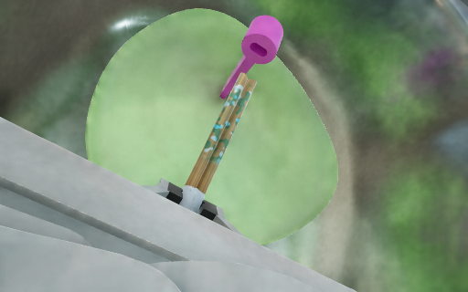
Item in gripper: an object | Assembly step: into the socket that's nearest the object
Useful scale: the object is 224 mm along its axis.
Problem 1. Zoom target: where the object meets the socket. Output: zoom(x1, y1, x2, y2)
zoom(190, 10, 330, 150)
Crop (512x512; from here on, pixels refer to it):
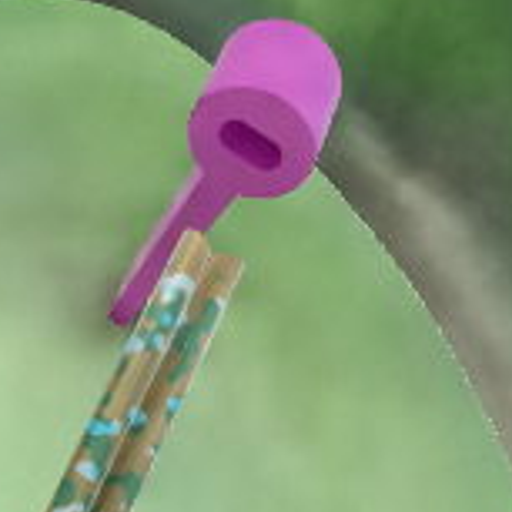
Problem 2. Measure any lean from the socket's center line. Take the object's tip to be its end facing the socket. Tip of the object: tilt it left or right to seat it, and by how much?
Left by 2°
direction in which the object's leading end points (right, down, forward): [0.38, -0.84, 0.38]
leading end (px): (214, 248)
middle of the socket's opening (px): (250, 145)
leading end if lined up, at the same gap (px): (208, 244)
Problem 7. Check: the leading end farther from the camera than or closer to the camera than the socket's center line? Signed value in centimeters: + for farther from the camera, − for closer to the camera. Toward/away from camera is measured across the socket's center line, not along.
0.01
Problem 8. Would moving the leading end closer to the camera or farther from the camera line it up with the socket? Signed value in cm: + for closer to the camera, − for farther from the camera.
0.01
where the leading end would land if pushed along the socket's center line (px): (256, 148)
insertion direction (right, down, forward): [0.31, -0.80, 0.52]
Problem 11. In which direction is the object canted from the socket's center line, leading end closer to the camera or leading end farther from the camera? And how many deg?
9° closer
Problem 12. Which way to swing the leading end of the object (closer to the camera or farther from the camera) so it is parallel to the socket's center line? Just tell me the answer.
farther
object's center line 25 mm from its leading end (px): (166, 348)
